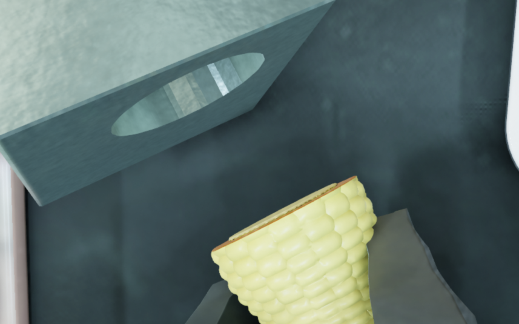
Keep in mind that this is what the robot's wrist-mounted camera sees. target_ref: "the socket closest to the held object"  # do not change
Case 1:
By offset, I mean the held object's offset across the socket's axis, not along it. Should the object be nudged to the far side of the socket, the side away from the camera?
Yes
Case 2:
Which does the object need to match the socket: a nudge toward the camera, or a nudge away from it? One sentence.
It needs a nudge away from the camera.
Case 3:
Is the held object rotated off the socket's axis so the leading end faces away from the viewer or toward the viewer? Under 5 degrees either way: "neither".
neither
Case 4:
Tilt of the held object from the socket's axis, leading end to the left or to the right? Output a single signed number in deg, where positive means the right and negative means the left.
0
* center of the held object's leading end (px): (282, 210)
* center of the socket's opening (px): (189, 95)
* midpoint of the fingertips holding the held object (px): (322, 249)
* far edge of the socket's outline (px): (198, 109)
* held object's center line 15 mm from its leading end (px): (312, 268)
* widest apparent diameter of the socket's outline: 170 px
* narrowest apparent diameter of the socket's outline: 37 px
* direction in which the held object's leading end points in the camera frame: [-0.46, -0.88, 0.09]
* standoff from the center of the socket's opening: 34.6 mm
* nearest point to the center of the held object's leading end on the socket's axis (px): (255, 224)
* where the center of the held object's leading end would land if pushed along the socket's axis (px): (214, 80)
